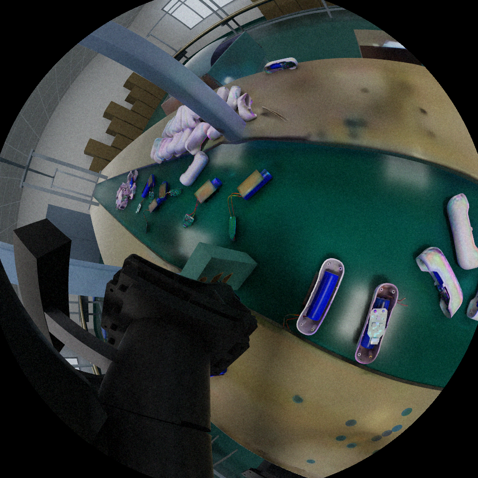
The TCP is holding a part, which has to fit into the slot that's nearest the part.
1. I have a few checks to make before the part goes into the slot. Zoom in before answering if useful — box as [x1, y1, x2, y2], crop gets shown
[160, 240, 260, 340]
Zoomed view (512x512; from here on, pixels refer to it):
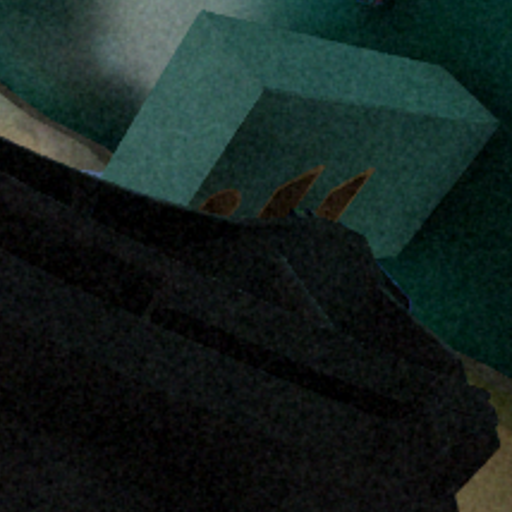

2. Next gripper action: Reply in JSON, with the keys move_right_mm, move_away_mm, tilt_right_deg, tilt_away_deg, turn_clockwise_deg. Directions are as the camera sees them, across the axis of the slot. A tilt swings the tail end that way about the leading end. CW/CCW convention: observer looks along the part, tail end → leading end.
{"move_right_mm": 0.1, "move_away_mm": 0.0, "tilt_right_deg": -1, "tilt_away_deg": 5, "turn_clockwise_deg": 0}
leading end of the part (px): (289, 222)
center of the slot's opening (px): (279, 208)
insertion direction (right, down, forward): [-0.60, -0.57, 0.56]
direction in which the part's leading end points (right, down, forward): [-0.60, -0.51, 0.62]
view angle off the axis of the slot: 61°
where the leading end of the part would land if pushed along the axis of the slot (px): (278, 208)
